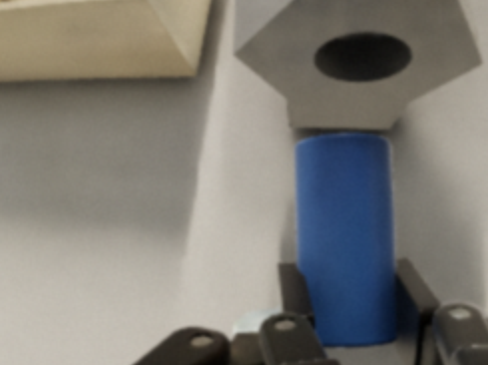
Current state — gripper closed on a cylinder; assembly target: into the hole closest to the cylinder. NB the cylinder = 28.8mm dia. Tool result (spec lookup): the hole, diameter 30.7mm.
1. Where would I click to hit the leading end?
[342, 143]

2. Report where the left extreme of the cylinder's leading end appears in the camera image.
[294, 146]

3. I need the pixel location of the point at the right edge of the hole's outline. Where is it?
[411, 56]

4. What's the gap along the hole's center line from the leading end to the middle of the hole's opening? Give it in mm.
27 mm

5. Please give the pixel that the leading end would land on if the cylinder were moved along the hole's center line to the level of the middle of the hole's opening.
[338, 63]

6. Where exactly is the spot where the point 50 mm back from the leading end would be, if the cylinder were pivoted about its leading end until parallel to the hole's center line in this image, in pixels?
[346, 315]

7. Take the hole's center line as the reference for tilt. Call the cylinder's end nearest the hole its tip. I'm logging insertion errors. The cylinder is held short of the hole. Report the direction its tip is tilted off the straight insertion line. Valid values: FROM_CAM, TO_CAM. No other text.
TO_CAM

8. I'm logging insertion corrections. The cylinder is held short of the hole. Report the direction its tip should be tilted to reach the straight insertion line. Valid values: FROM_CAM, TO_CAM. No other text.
FROM_CAM

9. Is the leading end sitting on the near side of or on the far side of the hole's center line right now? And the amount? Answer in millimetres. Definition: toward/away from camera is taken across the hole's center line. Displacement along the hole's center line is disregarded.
far side, 2 mm
